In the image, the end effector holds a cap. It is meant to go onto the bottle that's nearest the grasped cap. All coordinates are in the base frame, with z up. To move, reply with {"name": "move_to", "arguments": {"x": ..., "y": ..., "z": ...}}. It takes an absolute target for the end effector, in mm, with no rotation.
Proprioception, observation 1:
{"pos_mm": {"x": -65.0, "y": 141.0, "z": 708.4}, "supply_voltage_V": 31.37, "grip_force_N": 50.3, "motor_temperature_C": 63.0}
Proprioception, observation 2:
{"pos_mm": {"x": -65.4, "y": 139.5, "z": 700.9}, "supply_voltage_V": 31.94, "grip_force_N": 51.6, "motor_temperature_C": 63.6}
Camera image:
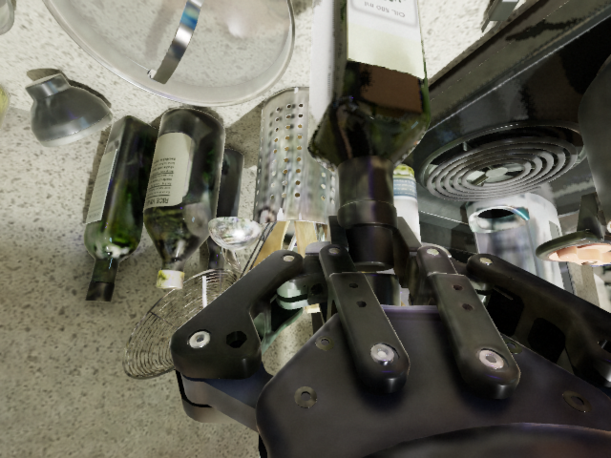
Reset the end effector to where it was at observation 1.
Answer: {"name": "move_to", "arguments": {"x": -65.0, "y": 141.0, "z": 708.4}}

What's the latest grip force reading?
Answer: 51.6 N
